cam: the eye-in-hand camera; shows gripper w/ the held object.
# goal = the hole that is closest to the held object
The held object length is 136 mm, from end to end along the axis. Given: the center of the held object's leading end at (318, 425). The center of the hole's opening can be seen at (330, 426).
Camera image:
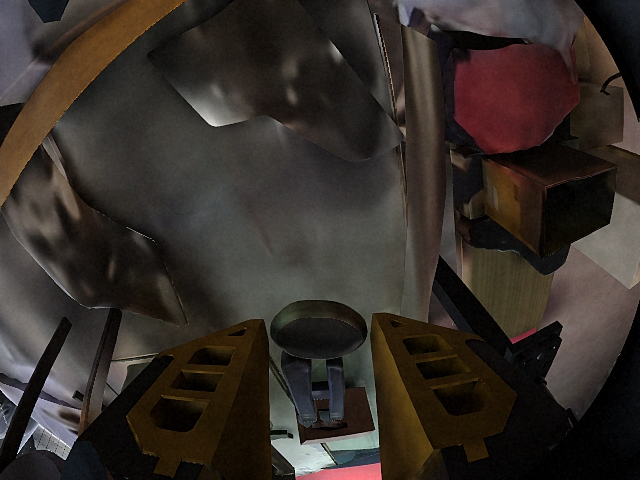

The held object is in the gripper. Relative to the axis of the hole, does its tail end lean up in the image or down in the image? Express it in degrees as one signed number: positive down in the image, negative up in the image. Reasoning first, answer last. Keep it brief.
Leading end at (318, 425)
50 mm back along its center line: (314, 402)
If it were straight, that would be at (339, 404)
The difference has a component of 1.6 px up in the image
At about 1.73 px/mm, that's 1.6 / 1.73 = 0.9 mm
Its tail end leans asin(0.9 / 50) = 1° that way, so its leading end points down in the image
Answer: -1
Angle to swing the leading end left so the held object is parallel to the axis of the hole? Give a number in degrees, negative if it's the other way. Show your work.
Leading end at (318, 425)
50 mm back along its center line: (314, 402)
If it were straight, that would be at (339, 404)
The difference has a component of 24.6 px left
At about 1.85 px/mm, that's 24.6 / 1.85 = 13.3 mm
Its tail end leans asin(13.3 / 50) = 15° that way, so its leading end points right
Answer: 15
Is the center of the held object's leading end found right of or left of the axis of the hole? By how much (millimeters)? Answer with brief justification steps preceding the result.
Leading end at (318, 425), hole at (330, 426)
Gap along the axis ≈ 23.7 mm
Pushed straight in, it lands at (310, 432)
Its miss has a component of 19.4 px left
Scale that way ≈ 1.31 px/mm
Offset = 19.4 / 1.31 = 14.8 mm
Answer: Left, 14.8 mm
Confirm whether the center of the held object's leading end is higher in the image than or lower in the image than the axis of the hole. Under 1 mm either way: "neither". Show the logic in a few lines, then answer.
Leading end at (318, 425), hole at (330, 426)
Gap along the axis ≈ 23.7 mm
Pushed straight in, it lands at (310, 432)
Its miss has a component of 7.3 px down in the image
Scale that way ≈ 1.23 px/mm
Offset = 7.3 / 1.23 = 5.9 mm
Answer: Lower
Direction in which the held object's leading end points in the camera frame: [0.04, 0.76, 0.64]
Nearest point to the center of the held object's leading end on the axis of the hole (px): (339, 418)
